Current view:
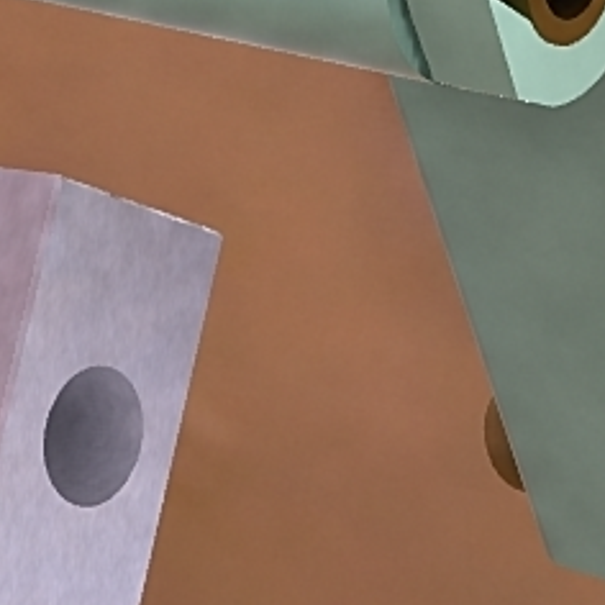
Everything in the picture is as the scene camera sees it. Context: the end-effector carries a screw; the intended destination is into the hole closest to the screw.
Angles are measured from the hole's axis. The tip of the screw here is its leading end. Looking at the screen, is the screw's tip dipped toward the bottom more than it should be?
Yes
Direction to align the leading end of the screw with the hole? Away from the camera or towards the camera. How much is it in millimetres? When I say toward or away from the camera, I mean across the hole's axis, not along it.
Towards, 1.1 mm
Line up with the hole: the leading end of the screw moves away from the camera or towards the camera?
Towards
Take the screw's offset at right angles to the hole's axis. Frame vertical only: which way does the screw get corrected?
Toward the bottom
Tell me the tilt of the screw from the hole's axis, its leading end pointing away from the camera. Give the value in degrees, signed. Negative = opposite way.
12
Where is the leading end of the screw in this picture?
[526, 434]
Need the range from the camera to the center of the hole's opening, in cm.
21.6 cm
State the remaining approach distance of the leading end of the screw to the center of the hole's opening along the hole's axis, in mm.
35.1 mm
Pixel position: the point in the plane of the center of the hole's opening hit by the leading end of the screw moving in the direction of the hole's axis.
[118, 363]
